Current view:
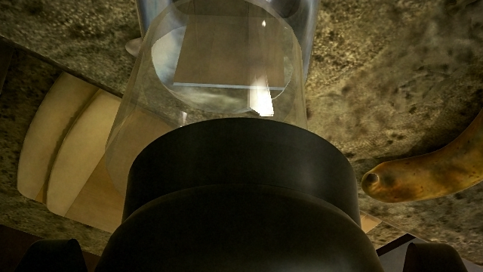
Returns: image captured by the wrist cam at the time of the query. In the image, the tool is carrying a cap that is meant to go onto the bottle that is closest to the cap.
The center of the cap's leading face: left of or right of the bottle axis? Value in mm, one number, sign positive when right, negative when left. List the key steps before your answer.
Leading end at [241, 195], bottle at [207, 180]
Gap along the axis ≈ 2.3 mm
Pushed straight on, it lands at [242, 187]
Its miss has a component of 35.9 px right
Scale that way ≈ 4.67 px/mm
Offset = 35.9 / 4.67 = 7.7 mm
=> 7.7

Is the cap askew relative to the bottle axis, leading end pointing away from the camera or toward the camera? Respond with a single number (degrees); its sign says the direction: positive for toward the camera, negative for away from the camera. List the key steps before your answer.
If it were straight, the cap would be seen about 54° from end-on
It's seen about 55° from end-on
Its tail end leans 55 - 54 = 1° away from the camera, so its leading end points toward the camera
=> 1

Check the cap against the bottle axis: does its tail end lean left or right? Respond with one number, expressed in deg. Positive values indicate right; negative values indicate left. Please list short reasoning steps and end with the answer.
Leading end at [241, 195]
10 mm back along its center line: [241, 238]
If it were straight, that would be at [239, 237]
The difference has a component of 1.6 px right
At about 5.09 px/mm, that's 1.6 / 5.09 = 0.3 mm
Its tail end leans asin(0.3 / 10) = 2° that way, so its leading end points left
=> 2

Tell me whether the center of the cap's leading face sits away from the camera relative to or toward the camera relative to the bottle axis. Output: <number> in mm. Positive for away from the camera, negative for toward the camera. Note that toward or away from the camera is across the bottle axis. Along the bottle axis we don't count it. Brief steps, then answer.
Leading end at [241, 195], bottle at [207, 180]
Gap along the axis ≈ 2.3 mm
Pushed straight on, it lands at [242, 187]
Its miss has a component of 3.2 px away from the camera
Scale that way ≈ 2.84 px/mm
Offset = 3.2 / 2.84 = 1.1 mm
=> 1.1
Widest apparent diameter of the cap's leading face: 229 px
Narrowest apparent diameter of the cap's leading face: 133 px
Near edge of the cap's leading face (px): [253, 116]
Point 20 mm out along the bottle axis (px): [195, 268]
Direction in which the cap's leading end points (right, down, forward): [0.02, -0.74, 0.67]
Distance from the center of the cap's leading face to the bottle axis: 7.8 mm
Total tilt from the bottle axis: 2°
